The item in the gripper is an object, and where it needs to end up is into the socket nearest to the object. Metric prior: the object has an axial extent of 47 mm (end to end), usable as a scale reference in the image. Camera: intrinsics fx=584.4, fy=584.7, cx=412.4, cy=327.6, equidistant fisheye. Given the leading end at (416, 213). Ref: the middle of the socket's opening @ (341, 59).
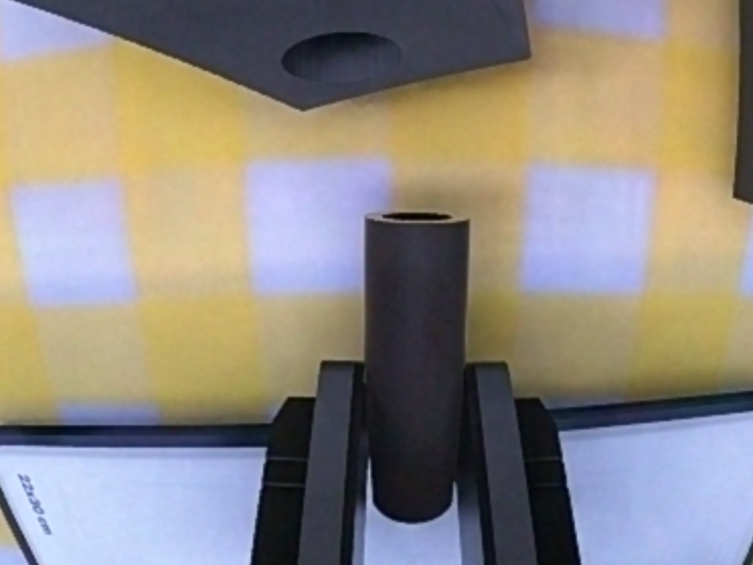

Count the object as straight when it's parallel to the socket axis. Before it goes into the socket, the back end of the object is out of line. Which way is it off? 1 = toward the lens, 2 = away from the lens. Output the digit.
2
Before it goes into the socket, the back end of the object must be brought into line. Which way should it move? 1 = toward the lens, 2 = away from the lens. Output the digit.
1
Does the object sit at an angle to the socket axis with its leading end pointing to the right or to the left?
right
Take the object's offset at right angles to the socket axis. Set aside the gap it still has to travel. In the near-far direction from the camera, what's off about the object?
It's too far from the camera.
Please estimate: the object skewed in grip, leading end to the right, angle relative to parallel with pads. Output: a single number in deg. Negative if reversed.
0
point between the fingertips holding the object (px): (413, 430)
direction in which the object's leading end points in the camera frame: [0.01, -0.96, -0.27]
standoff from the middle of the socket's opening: 2.08 cm
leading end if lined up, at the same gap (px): (348, 206)
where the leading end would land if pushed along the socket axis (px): (406, 79)
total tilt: 15°
